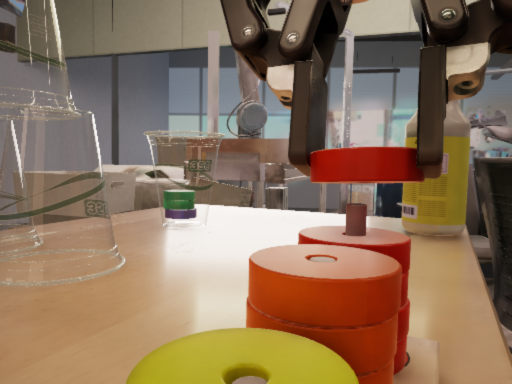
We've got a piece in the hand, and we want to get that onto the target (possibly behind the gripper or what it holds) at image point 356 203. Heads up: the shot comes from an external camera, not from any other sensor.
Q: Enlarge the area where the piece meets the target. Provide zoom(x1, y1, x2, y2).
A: zoom(290, 70, 480, 260)
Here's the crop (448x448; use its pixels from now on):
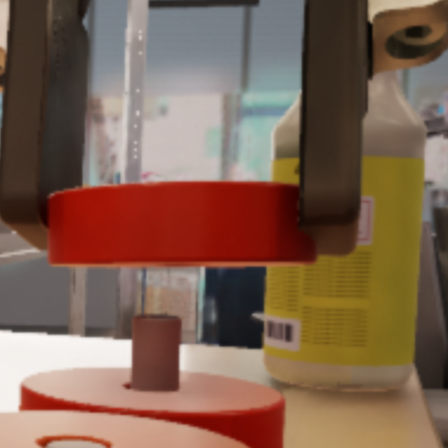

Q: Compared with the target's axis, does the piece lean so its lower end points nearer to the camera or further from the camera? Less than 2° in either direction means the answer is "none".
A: Nearer

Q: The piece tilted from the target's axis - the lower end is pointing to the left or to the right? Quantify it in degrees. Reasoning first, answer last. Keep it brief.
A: Lower end at (177, 265)
10 mm back along its center line: (177, 195)
If it were straight, that would be at (180, 195)
The difference has a component of 2.6 px to the left
At about 7.24 px/mm, that's 2.6 / 7.24 = 0.4 mm
Its tail end leans asin(0.4 / 10) = 2° that way, so its lower end points to the right
Final answer: Right, 2°

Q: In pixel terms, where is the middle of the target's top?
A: (157, 315)

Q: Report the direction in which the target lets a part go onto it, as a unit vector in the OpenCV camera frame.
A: [-0.02, 1.00, 0.07]

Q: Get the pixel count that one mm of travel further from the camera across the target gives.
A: 0.7

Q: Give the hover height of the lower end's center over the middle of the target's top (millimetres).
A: 7.2 mm

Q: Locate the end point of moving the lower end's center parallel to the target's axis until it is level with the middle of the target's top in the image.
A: (176, 315)

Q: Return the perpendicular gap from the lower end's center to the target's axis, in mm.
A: 3.1 mm
